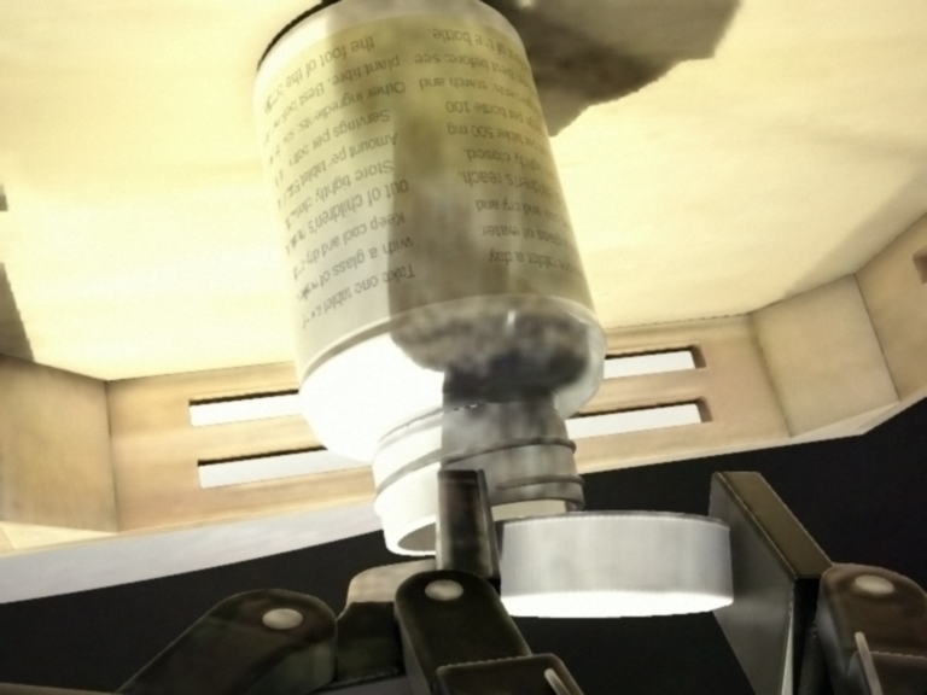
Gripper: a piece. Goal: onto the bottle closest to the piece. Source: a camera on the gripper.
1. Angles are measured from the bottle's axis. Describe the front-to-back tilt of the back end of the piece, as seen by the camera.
Leaning away from the camera

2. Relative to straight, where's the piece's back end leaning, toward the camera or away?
It's leaning away from the camera.

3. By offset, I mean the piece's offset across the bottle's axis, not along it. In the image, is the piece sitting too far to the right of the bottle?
Yes

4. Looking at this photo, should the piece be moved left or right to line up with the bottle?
It should be moved left.

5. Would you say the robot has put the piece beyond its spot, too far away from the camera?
No

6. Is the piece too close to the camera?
Yes.

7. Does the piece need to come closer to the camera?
No.

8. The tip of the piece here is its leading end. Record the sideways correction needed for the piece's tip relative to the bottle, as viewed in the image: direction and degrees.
Left, 12°

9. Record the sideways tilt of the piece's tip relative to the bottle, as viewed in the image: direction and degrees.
Right, 12°
